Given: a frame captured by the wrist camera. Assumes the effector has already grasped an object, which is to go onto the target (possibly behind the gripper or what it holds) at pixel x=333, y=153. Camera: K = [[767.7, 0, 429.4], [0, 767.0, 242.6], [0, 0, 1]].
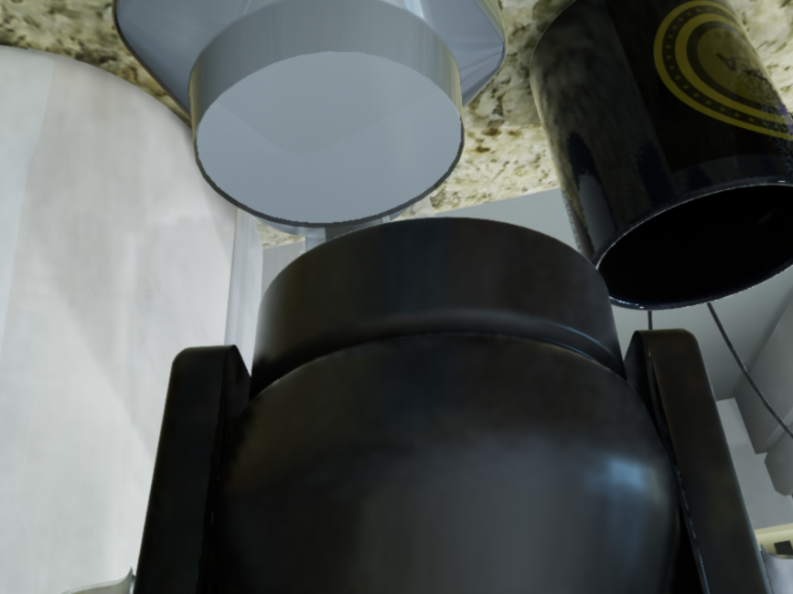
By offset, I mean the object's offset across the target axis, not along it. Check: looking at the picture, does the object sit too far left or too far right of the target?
Too far right
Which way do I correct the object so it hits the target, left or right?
left
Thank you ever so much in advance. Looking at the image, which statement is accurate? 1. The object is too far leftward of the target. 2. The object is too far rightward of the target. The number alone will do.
2
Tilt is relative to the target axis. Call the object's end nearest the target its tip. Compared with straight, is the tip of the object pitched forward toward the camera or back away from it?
The tip is pitched back away from the camera.
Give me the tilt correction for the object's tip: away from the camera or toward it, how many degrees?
Toward the camera, 5°
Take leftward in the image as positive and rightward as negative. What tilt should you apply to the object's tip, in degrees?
5°
